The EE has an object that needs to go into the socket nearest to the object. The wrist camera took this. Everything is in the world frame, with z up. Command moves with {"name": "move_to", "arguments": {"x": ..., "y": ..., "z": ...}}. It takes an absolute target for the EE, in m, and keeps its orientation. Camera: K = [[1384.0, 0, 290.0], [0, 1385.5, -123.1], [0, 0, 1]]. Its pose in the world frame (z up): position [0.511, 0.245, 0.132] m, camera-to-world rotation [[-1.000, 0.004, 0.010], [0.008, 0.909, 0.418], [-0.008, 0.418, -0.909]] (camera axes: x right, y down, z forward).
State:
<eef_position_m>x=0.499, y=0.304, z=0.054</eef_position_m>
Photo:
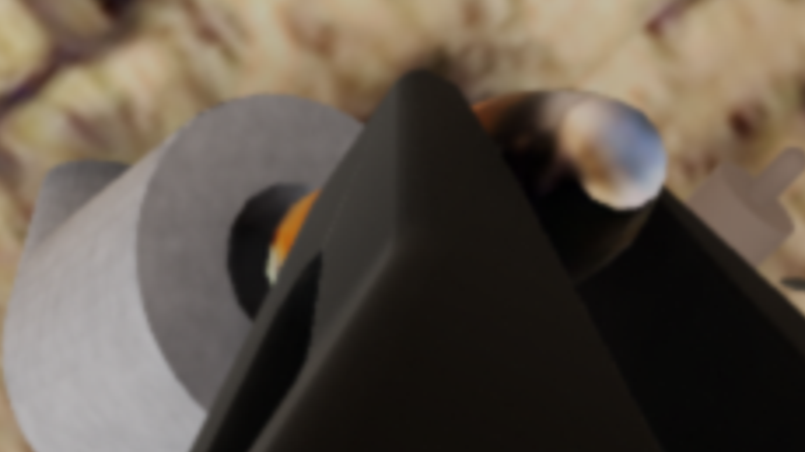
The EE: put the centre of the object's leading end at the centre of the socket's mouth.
{"name": "move_to", "arguments": {"x": 0.502, "y": 0.307, "z": 0.050}}
